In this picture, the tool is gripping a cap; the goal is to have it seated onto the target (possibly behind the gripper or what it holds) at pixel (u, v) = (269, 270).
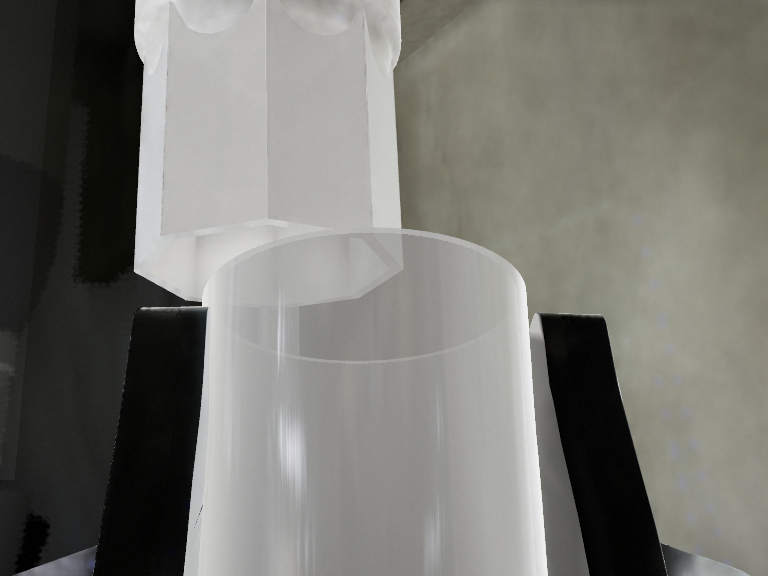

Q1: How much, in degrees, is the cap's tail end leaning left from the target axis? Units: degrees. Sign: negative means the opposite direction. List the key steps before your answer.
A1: Leading end at (365, 306)
20 mm back along its center line: (369, 484)
If it were straight, that would be at (372, 488)
The difference has a component of 4.1 px left
At about 9.65 px/mm, that's 4.1 / 9.65 = 0.4 mm
Its tail end leans asin(0.4 / 20) = 1° that way, so its leading end points right
Answer: 1

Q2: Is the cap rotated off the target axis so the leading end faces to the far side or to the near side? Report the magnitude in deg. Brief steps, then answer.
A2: If it were straight, the cap would be seen about 73° from end-on
It's seen about 65° from end-on
Its tail end leans 73 - 65 = 8° to the near side, so its leading end points to the far side
Answer: far side, 8°
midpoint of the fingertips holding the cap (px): (366, 357)
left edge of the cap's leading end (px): (203, 307)
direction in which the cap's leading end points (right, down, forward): [-0.03, -0.90, 0.43]
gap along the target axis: 4.7 mm
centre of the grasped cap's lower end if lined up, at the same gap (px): (270, 309)
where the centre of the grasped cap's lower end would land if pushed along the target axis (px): (363, 267)
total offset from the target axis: 10.6 mm
